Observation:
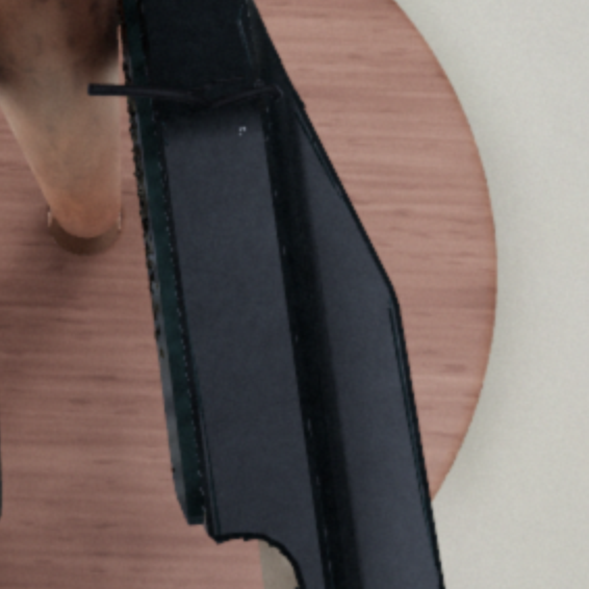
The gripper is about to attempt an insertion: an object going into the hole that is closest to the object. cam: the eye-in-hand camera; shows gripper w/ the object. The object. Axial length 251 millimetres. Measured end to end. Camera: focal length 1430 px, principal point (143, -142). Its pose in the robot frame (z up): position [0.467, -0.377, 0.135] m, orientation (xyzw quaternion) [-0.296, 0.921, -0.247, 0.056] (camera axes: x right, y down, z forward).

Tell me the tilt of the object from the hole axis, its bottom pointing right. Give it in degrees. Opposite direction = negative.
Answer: 1.6
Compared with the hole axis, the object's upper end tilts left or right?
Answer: Left
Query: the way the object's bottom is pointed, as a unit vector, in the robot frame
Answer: [0.08, -0.16, -0.98]
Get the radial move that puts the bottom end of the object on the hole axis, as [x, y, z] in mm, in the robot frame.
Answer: [-0.7, 1.5, 0.0]
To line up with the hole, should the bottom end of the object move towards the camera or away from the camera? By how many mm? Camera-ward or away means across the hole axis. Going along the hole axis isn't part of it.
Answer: 1.7 mm towards
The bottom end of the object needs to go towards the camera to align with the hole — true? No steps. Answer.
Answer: Yes
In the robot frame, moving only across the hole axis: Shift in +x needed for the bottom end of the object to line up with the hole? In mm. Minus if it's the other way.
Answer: -0.7
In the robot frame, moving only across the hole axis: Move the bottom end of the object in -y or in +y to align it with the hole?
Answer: +y
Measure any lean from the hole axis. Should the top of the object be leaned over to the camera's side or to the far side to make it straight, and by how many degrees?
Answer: To the far side, 10.2 degrees.
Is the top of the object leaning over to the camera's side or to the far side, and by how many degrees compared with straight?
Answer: To the camera's side, 10.2 degrees.
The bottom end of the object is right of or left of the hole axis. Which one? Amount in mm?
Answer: 0.3 mm right
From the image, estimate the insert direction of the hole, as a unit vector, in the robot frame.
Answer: [0.00, 0.00, -1.00]
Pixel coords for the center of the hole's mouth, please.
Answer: (84, 217)
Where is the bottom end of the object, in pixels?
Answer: (86, 202)
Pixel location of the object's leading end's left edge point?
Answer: (51, 201)
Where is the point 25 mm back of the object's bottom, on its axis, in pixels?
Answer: (82, 186)
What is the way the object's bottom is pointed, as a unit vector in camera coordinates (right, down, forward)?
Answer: [-0.01, 0.33, 0.94]
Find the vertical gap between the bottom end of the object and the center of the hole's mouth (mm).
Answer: 3.9
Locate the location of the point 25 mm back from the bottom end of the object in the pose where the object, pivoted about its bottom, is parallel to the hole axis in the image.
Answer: (88, 157)
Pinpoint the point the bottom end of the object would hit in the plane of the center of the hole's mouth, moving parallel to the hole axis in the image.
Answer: (86, 208)
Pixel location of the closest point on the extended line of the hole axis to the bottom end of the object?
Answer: (84, 211)
